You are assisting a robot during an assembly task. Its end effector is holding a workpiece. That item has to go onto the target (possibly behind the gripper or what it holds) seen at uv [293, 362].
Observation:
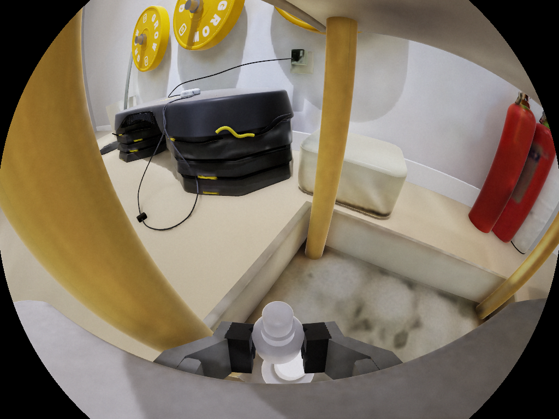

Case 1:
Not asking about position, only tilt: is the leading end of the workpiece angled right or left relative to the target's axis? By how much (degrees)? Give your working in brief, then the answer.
Leading end at x=278, y=343
30 mm back along its center line: x=277, y=317
If it were straight, that would be at x=278, y=326
The difference has a component of 0.6 px left
At about 2.92 px/mm, that's 0.6 / 2.92 = 0.2 mm
Its upper end leans asin(0.2 / 30) = 0° that way
Final answer: 0°
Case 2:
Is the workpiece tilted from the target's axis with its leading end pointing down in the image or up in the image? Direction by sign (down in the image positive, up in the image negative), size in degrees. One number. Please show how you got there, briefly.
Leading end at x=278, y=343
30 mm back along its center line: x=277, y=317
If it were straight, that would be at x=278, y=326
The difference has a component of 8.7 px up in the image
At about 2.62 px/mm, that's 8.7 / 2.62 = 3.3 mm
Its upper end leans asin(3.3 / 30) = 6° that way, so its leading end points down in the image
Final answer: 6
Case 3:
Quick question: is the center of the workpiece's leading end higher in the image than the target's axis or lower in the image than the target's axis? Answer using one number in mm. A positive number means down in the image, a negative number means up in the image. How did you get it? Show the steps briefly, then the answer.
Leading end at x=278, y=343, target at x=293, y=362
Gap along the axis ≈ 2.7 mm
Pushed straight on, it lands at x=278, y=344
Its miss has a component of 18.0 px up in the image
Scale that way ≈ 1.9 px/mm
Offset = 18.0 / 1.9 = 9.5 mm
Final answer: -9.5
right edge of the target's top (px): x=310, y=361
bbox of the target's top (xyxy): [275, 346, 310, 378]
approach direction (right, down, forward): [-0.01, 0.78, 0.63]
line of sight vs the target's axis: 7°
